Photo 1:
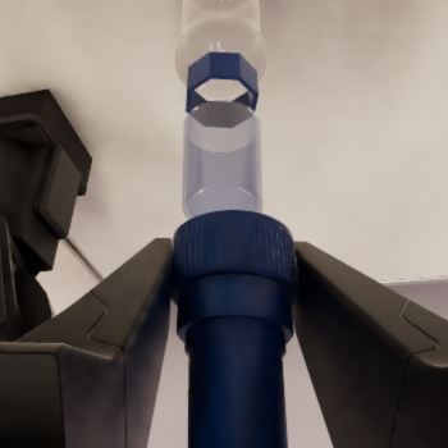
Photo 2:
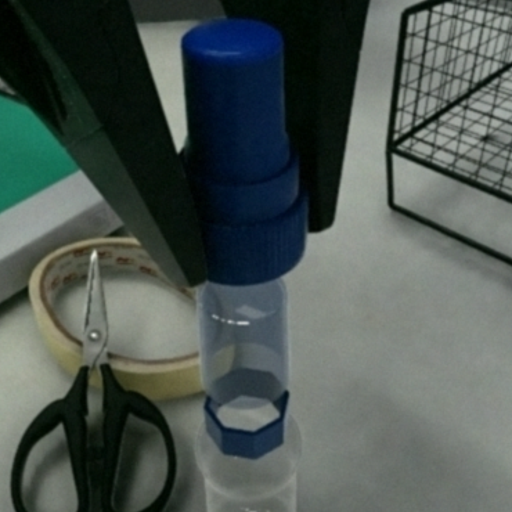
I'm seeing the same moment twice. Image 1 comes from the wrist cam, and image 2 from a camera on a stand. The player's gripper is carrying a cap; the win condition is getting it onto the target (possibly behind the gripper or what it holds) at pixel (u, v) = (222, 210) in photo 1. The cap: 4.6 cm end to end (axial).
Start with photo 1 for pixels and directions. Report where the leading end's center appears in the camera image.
(232, 242)
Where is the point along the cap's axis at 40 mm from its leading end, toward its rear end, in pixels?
(237, 437)
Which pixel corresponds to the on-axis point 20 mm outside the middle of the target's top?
(222, 284)
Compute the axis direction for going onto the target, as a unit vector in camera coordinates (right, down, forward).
[0.04, -0.78, 0.62]
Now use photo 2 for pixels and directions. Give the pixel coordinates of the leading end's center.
(241, 244)
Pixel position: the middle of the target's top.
(242, 291)
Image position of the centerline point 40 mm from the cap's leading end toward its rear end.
(232, 64)
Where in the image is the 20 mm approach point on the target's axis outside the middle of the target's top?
(238, 218)
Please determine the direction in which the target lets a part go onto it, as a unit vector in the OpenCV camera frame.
[0.01, 0.75, 0.66]
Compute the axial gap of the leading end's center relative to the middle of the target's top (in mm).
11 mm
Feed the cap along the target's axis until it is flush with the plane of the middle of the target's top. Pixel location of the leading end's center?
(243, 281)
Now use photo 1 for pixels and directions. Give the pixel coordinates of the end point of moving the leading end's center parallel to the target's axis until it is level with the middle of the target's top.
(231, 205)
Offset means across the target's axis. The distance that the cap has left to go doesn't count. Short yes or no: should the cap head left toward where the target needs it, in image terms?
Yes
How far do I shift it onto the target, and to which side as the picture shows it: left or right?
2 mm to the left
